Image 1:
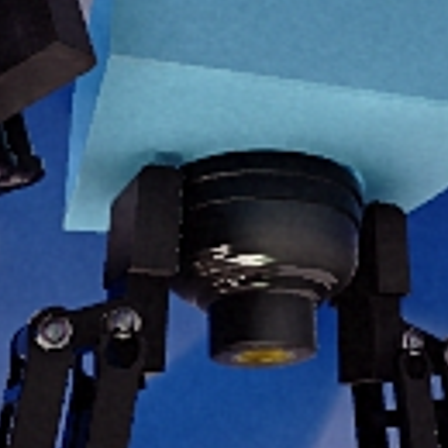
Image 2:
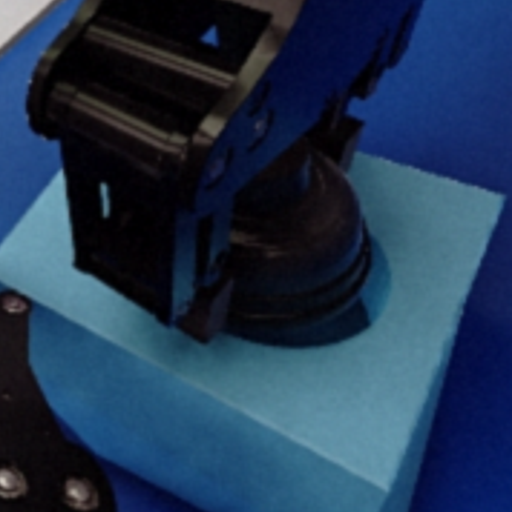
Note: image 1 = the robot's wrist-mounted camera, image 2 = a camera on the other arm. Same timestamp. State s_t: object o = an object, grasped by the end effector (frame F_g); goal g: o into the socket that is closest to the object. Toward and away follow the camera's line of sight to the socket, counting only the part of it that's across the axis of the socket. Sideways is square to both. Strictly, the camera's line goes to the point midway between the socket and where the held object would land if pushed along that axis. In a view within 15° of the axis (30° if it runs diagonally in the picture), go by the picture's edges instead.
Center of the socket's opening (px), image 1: (256, 194)
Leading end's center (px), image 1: (257, 197)
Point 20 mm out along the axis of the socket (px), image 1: (260, 292)
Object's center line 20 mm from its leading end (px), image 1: (261, 295)
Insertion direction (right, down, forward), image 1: [-0.06, -0.92, 0.39]
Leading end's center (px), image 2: (244, 245)
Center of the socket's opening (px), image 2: (259, 253)
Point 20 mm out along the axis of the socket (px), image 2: (272, 191)
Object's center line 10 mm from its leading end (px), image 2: (244, 214)
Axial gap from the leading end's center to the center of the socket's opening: 1.7 mm
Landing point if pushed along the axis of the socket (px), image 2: (243, 249)
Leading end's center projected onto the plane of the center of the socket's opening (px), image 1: (257, 189)
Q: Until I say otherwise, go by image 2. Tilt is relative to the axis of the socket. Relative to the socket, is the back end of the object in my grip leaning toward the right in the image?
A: No
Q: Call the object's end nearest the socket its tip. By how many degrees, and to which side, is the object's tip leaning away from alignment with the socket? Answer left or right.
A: 5 degrees, right
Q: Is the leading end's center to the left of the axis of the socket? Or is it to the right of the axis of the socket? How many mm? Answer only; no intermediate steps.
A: 2.8 mm left
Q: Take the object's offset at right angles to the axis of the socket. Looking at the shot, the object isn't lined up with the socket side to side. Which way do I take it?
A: Right
